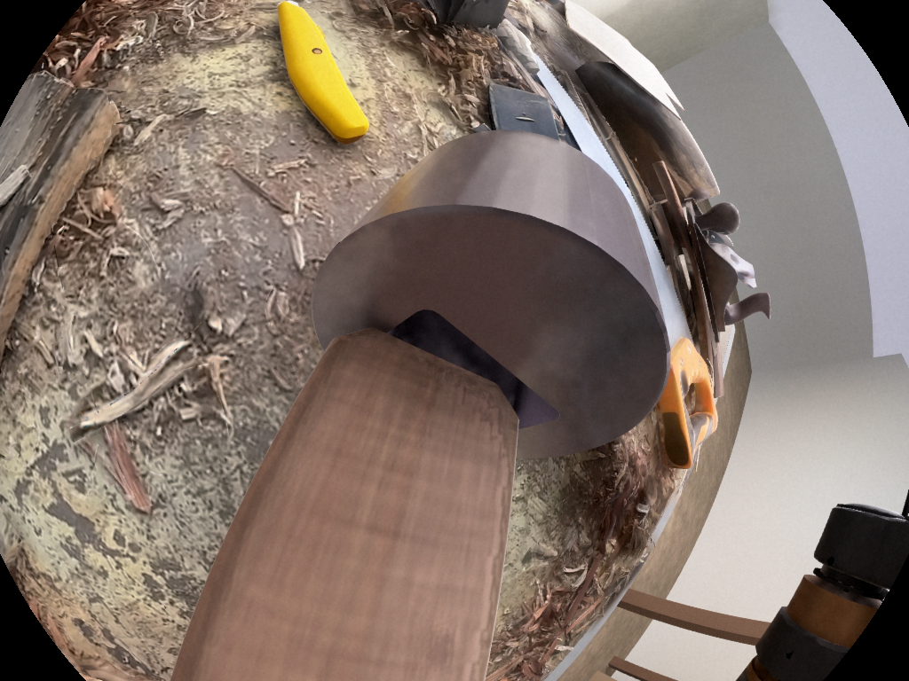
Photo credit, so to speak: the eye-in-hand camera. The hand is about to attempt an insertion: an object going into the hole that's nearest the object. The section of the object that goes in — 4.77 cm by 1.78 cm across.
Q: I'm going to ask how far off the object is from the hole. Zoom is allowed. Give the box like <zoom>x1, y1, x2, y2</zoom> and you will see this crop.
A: <zoom>170, 121, 730, 681</zoom>
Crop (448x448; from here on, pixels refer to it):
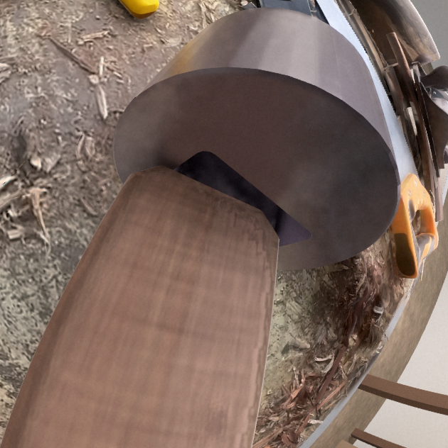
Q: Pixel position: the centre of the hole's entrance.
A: (246,207)
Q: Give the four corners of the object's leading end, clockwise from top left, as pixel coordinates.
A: (153,160), (270,212), (248,235), (143,190)
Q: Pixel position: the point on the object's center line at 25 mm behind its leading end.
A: (182,269)
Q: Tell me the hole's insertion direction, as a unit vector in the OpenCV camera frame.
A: [0.26, -0.73, 0.64]
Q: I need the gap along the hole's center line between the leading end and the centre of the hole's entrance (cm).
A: 0.2
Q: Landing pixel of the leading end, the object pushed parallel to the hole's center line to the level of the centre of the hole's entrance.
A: (206,196)
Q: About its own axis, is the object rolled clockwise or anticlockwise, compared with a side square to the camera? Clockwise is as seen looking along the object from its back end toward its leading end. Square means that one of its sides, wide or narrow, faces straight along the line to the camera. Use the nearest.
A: Clockwise
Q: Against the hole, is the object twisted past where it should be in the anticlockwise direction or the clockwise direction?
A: anticlockwise
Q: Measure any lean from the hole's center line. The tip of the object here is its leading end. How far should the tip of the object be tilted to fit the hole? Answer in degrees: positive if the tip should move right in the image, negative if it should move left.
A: +3°
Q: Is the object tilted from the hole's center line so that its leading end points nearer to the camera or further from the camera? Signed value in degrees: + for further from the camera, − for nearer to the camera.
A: +8
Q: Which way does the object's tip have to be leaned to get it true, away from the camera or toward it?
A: Toward
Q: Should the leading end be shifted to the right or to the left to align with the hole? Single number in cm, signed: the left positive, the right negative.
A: -1.3
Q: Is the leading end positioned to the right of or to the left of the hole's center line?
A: Left
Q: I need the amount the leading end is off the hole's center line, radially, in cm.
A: 1.3
